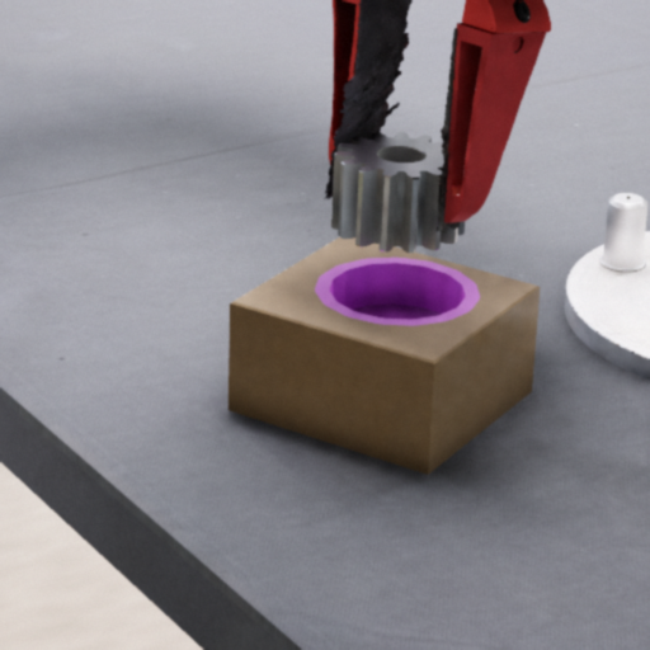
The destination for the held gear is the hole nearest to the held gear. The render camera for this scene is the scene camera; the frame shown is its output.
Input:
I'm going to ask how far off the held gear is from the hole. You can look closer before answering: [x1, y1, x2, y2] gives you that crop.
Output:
[270, 70, 540, 340]
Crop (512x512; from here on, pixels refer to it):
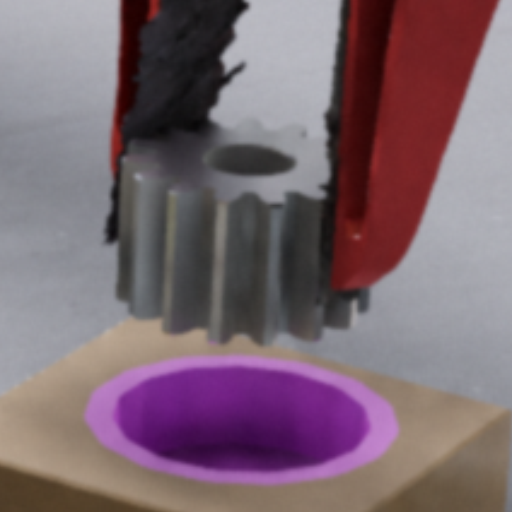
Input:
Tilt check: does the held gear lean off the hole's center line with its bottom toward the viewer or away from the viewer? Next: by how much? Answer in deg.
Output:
toward, 1 deg
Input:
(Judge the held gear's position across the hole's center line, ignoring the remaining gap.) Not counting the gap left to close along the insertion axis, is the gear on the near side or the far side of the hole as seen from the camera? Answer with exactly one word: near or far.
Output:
near
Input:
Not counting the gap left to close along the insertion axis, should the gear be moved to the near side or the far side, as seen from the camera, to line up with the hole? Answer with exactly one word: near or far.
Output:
far
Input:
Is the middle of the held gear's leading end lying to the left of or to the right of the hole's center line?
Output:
left
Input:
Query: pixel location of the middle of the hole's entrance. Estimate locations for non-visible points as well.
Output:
(241, 417)
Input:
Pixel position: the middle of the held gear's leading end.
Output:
(242, 299)
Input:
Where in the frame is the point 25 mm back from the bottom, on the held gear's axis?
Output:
(250, 159)
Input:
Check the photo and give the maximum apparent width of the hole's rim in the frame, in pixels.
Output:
256 px
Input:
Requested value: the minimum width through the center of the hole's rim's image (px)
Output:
105 px
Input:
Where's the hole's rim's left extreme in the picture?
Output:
(112, 411)
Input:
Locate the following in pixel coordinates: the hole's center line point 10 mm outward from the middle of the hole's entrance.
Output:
(244, 364)
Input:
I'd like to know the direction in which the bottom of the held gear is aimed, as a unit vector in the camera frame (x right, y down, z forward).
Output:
[-0.04, 0.91, 0.41]
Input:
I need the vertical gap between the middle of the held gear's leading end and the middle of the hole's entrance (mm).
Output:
25 mm
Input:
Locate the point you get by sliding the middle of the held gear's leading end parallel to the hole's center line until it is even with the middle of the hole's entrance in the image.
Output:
(235, 434)
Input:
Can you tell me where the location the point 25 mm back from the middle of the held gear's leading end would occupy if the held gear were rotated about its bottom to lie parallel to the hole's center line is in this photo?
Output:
(249, 160)
